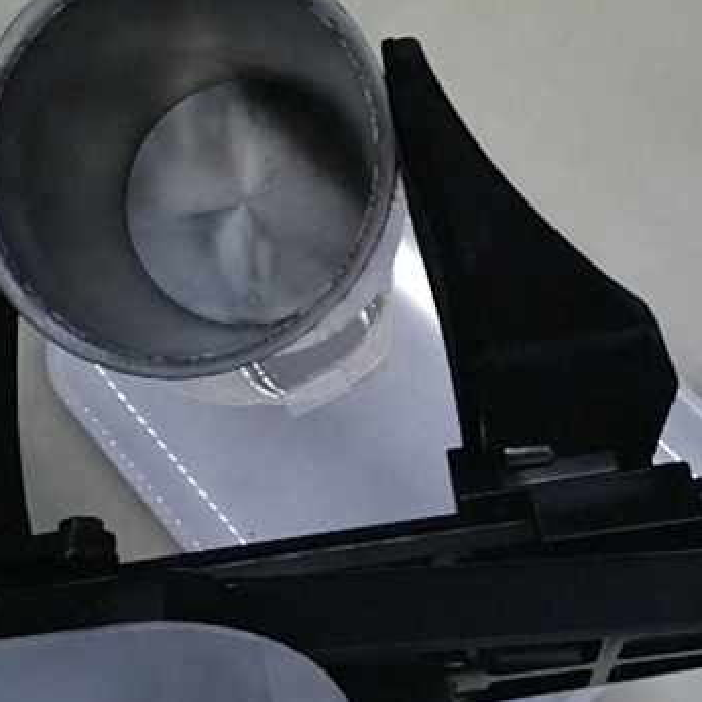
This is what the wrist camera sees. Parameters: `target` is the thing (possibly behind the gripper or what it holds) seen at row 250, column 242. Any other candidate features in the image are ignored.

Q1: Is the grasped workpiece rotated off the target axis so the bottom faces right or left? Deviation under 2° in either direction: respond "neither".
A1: neither
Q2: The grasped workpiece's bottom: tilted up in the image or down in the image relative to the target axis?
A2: Up
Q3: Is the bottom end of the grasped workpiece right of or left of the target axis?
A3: Right
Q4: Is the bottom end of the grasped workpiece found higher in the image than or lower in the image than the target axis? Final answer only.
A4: Higher
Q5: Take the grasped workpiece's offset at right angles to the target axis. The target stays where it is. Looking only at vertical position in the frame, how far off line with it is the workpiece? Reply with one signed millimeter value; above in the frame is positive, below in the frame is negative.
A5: +4.3 mm
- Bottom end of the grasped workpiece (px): (256,208)
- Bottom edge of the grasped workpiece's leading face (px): (258,356)
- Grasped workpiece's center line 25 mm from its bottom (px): (236,195)
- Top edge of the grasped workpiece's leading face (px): (254,62)
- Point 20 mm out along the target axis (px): (228,236)
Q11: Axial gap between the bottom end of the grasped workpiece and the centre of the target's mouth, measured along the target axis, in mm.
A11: Hard to tell from nearly end-on: about 29 to 56 mm. A side view would help.
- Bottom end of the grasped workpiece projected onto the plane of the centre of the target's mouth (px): (274,234)
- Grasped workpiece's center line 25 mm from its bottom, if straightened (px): (237,182)
